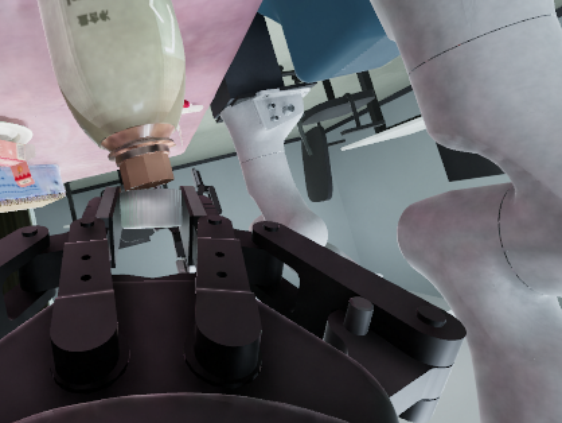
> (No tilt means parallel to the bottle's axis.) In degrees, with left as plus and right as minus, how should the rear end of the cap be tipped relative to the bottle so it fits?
-12°

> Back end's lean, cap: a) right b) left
b

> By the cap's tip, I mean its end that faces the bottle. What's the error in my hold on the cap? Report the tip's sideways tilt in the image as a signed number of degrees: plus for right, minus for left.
12°
